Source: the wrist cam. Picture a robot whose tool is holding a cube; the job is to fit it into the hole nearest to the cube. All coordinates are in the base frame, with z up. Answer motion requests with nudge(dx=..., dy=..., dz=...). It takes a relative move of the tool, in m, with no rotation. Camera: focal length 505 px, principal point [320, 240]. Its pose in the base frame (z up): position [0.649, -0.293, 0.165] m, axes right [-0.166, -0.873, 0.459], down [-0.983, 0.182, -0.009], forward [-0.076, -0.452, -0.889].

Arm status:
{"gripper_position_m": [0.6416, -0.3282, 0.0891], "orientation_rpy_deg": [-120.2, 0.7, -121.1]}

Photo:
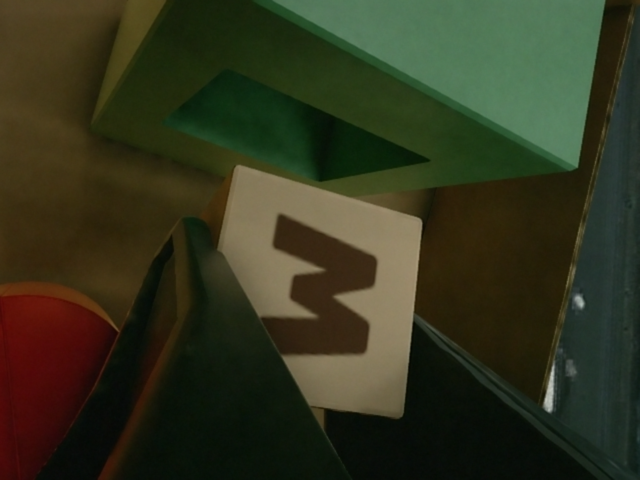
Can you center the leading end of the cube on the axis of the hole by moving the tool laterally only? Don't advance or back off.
nudge(dx=0.0021, dy=0.0044, dz=-0.0022)
